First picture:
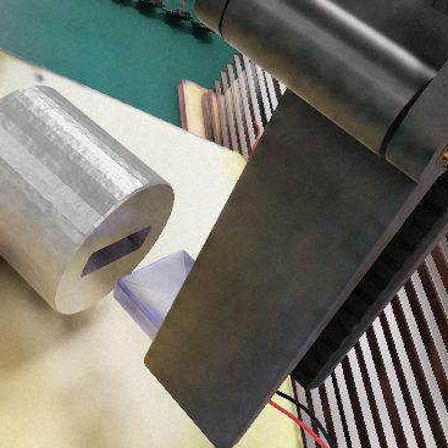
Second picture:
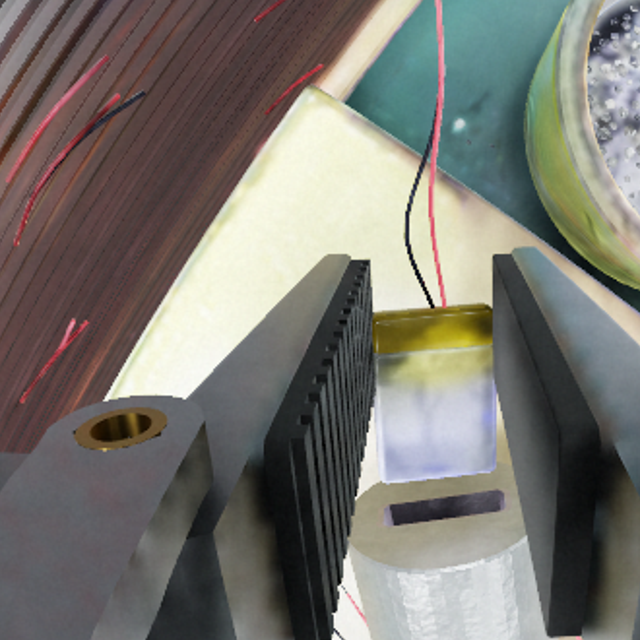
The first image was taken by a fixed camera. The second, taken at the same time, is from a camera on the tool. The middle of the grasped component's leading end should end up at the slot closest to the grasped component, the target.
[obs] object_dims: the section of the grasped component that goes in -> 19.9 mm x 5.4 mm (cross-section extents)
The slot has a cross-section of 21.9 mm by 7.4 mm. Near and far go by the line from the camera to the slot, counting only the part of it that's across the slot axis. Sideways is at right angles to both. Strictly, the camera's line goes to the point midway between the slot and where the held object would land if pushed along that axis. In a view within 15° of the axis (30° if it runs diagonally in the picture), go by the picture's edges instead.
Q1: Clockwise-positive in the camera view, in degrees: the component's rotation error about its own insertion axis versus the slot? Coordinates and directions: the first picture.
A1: -9°

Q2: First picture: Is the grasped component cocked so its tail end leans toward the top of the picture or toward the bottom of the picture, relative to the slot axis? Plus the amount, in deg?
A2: down, 4 degrees

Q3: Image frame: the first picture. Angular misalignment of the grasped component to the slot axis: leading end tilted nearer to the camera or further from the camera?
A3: further

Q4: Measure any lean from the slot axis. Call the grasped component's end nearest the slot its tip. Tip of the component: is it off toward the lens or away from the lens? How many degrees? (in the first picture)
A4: Away from the lens, 6°

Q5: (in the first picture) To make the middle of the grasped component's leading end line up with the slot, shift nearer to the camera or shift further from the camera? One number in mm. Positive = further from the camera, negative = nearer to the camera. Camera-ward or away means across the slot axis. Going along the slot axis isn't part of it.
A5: 1

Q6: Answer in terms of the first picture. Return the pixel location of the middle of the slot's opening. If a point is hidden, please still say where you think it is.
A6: (117, 250)

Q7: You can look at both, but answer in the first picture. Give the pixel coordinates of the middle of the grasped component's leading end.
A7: (147, 270)

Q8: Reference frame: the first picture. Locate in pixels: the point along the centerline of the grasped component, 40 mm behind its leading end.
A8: (287, 418)

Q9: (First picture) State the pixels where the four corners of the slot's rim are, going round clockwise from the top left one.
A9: (90, 253), (153, 223), (141, 247), (78, 279)

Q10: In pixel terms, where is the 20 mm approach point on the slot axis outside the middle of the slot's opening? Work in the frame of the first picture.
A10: (185, 312)

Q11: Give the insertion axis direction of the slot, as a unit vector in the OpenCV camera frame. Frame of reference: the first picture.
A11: [-0.70, -0.58, 0.42]

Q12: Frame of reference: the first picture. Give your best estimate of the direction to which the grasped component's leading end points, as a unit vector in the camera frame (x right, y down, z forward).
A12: [-0.61, -0.60, 0.51]

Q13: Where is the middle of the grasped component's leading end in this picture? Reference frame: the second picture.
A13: (436, 472)

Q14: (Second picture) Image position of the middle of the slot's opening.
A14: (444, 508)

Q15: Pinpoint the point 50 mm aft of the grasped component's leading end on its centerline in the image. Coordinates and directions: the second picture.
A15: (427, 175)

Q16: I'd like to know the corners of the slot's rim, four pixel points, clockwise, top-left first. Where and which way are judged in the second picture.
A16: (384, 505), (502, 488), (507, 510), (382, 527)

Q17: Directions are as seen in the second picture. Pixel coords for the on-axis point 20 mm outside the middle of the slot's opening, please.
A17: (426, 407)

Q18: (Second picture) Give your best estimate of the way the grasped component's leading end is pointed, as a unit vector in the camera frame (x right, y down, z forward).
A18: [0.04, 0.94, 0.34]

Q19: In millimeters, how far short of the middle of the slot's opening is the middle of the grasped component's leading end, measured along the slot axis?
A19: 8 mm

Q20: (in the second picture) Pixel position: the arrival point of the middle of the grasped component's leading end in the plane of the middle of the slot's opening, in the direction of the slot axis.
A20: (443, 512)

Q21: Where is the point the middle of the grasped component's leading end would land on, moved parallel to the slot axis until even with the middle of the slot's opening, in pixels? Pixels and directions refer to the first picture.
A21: (120, 245)

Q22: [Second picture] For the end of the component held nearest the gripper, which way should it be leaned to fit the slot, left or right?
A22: left

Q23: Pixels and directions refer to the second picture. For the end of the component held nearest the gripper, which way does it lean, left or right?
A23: right
